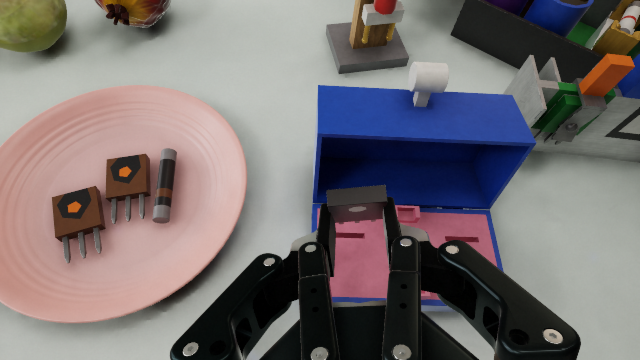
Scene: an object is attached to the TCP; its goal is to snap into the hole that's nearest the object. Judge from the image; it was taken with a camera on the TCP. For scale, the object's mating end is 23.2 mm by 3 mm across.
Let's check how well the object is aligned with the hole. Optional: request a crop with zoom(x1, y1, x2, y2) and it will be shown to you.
zoom(280, 140, 420, 280)
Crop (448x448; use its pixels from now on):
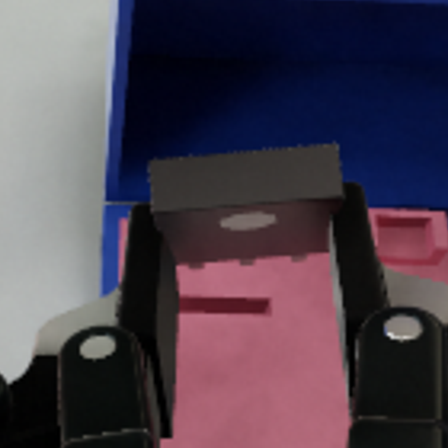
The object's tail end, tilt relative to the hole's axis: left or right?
Left
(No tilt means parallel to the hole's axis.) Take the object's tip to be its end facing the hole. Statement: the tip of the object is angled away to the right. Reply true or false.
true
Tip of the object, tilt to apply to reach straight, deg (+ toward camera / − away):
11°
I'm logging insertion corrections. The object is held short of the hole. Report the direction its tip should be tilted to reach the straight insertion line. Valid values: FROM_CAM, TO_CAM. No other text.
TO_CAM
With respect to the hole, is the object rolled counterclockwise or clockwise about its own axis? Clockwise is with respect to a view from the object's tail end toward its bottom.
Counterclockwise
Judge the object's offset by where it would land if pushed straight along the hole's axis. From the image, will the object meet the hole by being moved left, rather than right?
Yes
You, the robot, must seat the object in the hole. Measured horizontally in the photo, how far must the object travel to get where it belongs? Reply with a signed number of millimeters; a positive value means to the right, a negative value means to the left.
-3 mm
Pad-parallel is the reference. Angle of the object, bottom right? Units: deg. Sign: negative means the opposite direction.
-3
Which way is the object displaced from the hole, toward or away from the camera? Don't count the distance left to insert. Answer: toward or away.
toward
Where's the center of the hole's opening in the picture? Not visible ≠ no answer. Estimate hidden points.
(216, 305)
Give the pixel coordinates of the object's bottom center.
(246, 263)
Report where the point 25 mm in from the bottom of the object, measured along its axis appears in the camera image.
(246, 228)
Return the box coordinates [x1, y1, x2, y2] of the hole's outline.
[160, 294, 271, 316]
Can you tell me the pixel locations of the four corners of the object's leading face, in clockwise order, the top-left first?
(192, 263), (300, 254), (302, 263), (192, 272)
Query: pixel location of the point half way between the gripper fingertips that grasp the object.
(249, 234)
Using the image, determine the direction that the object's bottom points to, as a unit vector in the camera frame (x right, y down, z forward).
[0.10, 0.35, 0.93]
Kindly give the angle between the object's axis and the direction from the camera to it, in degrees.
14
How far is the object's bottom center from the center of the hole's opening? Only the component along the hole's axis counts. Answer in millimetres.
35 mm
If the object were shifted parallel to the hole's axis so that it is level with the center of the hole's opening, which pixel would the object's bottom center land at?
(225, 323)
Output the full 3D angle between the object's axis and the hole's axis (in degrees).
12
